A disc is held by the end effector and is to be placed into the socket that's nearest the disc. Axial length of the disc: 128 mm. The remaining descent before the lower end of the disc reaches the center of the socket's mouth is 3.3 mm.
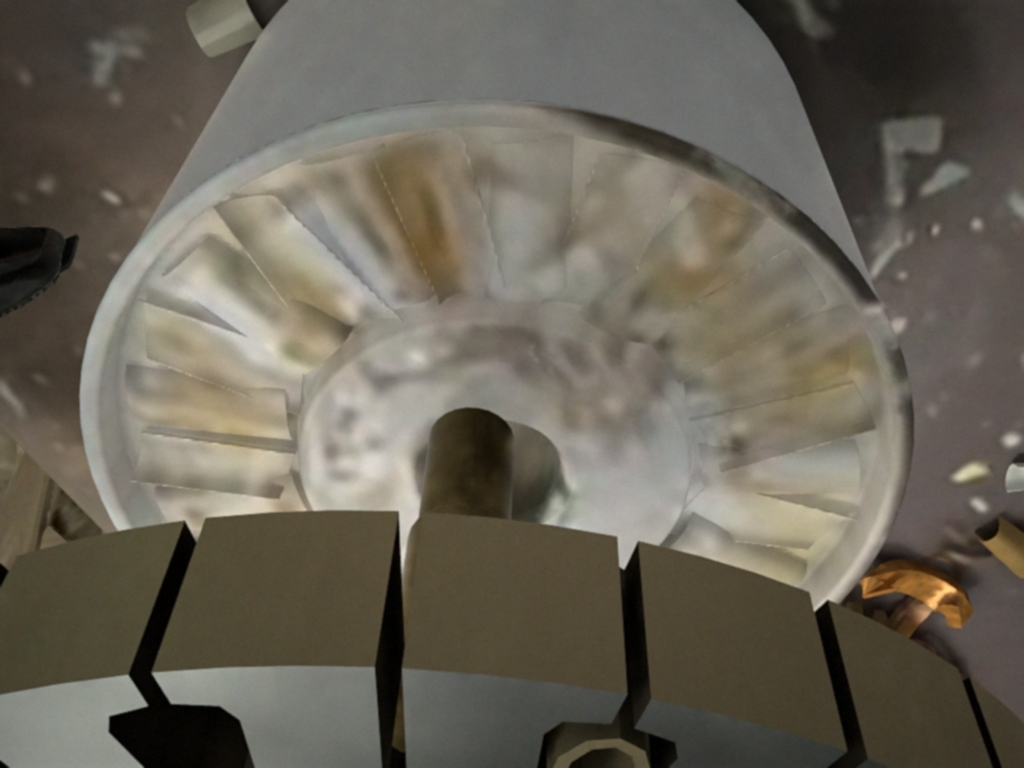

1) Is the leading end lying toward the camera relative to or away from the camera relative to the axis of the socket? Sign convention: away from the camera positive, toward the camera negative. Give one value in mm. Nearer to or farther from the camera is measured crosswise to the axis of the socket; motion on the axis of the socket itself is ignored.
-11

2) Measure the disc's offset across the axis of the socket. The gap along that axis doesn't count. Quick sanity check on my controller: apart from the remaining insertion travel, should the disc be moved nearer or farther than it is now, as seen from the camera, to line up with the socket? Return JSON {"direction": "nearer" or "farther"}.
{"direction": "farther"}

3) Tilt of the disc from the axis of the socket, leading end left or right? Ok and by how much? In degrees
Left, 1°
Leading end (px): [472, 438]
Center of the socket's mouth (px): [493, 479]
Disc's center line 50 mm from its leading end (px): [447, 716]
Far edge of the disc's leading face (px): [469, 470]
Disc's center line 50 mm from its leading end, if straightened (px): [443, 717]
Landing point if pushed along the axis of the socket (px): [473, 425]
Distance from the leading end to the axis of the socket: 12 mm
